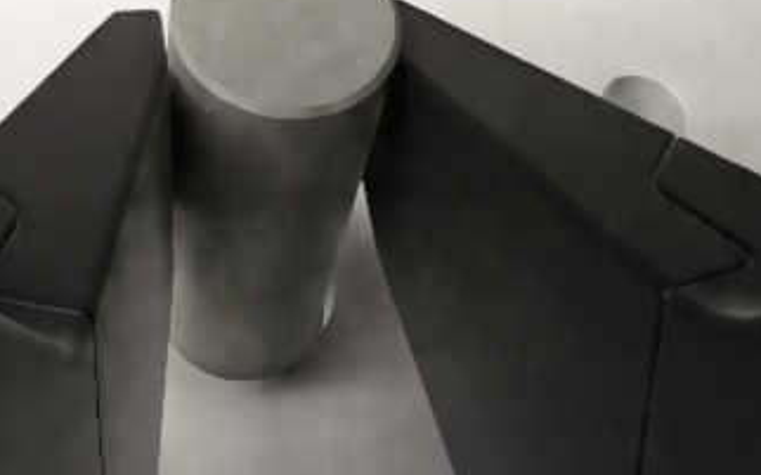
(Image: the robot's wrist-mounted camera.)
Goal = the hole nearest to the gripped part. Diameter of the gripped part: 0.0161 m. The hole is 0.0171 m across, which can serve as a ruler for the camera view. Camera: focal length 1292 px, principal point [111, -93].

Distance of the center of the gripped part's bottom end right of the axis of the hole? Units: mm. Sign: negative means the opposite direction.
-0.6

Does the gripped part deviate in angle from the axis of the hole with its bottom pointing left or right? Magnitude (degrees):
Right, 2°

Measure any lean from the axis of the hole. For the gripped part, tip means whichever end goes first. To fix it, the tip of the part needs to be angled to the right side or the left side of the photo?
It needs to be angled to the left side.

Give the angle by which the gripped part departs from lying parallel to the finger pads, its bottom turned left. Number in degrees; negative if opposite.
2

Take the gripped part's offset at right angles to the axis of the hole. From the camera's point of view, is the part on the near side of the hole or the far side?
The near side.

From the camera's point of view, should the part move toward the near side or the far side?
Toward the far side.
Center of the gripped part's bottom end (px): [237, 301]
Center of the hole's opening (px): [249, 278]
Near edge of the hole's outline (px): [228, 359]
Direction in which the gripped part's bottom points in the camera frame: [0.01, 0.64, 0.77]
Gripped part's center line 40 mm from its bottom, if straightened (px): [289, 92]
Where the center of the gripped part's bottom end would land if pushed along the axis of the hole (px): [236, 306]
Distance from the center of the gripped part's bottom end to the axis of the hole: 3.4 mm
